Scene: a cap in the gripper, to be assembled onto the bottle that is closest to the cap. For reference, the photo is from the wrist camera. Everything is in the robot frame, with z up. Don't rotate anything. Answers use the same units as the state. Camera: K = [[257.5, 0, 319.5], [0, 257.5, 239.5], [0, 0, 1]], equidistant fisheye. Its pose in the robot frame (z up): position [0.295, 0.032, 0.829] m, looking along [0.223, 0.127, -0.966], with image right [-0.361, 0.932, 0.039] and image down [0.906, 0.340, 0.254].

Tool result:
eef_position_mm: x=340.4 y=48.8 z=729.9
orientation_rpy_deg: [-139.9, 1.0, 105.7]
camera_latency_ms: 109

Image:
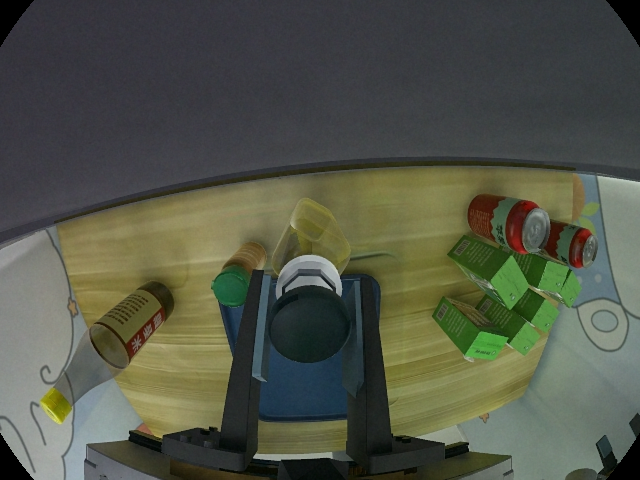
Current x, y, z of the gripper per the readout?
x=340.4 y=48.8 z=729.9
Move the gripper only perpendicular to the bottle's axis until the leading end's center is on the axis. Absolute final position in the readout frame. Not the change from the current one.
x=340.4 y=48.8 z=729.9
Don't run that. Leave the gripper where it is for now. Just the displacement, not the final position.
x=0.0 y=0.0 z=0.0
